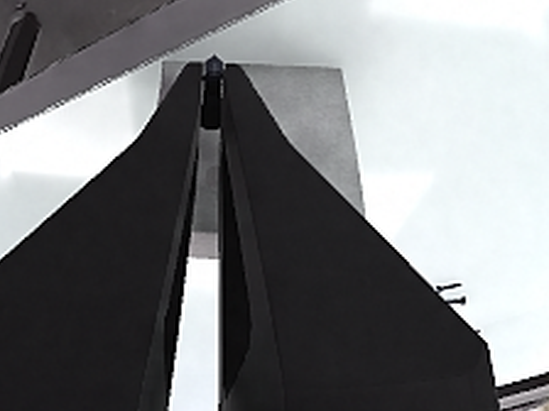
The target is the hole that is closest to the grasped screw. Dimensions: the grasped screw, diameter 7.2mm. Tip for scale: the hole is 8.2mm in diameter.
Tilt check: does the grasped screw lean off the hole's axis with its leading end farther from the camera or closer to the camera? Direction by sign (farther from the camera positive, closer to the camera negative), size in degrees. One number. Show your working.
If it were straight, the grasped screw would be seen about 38° from end-on
It's seen about 37° from end-on
Its back end leans 38 - 37 = 1° closer to the camera, so its leading end points farther from the camera
Final answer: +1
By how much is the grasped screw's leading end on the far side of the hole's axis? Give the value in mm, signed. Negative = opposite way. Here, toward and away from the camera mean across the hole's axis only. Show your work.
Leading end at (210, 116), hole at (220, 178)
Gap along the axis ≈ 29.1 mm
Pushed straight in, it lands at (205, 186)
Its miss has a component of 9.4 px closer to the camera
Scale that way ≈ 3.3 px/mm
Offset = 9.4 / 3.3 = 2.8 mm
Final answer: -2.8
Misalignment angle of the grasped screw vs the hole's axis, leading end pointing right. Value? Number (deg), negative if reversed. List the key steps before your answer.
Leading end at (210, 116)
10 mm back along its center line: (212, 86)
If it were straight, that would be at (212, 85)
The difference has a component of 0.4 px right
At about 5.08 px/mm, that's 0.4 / 5.08 = 0.1 mm
Its back end leans asin(0.1 / 10) = 1° that way, so its leading end points left
Final answer: -1
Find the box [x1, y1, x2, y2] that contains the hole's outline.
[204, 165, 235, 191]
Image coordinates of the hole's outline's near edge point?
(218, 191)
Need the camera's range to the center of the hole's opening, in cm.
13.5 cm
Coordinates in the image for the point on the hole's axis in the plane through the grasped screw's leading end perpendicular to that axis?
(227, 107)
